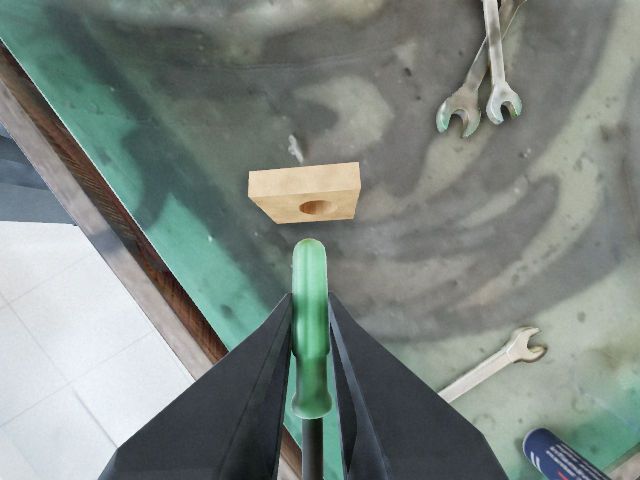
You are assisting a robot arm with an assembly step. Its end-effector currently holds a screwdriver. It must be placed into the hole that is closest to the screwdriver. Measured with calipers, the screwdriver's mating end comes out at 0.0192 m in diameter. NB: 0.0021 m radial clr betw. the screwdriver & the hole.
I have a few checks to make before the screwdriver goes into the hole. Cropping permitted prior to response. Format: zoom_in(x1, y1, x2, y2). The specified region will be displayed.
zoom_in(190, 140, 390, 340)
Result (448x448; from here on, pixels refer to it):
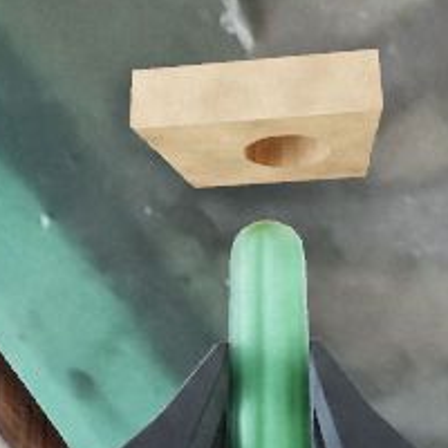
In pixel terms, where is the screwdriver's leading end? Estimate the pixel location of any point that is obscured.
(267, 224)
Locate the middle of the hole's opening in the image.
(286, 152)
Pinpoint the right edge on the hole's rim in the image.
(329, 151)
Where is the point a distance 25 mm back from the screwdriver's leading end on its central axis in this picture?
(268, 318)
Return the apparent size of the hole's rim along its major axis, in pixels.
86
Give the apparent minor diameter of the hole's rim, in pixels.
32
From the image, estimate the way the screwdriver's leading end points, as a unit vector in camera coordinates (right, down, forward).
[-0.03, -0.94, 0.34]
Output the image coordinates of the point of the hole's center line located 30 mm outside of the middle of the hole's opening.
(291, 261)
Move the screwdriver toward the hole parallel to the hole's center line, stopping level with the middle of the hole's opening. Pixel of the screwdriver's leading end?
(265, 156)
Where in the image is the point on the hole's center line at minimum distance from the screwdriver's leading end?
(289, 222)
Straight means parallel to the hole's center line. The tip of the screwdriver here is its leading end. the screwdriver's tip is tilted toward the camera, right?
no
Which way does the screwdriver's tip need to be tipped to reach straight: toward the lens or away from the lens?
Toward the lens, by 7°.
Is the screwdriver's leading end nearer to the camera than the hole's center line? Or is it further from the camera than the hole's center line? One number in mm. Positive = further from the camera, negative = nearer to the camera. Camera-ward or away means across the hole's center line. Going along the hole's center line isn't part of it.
2.1
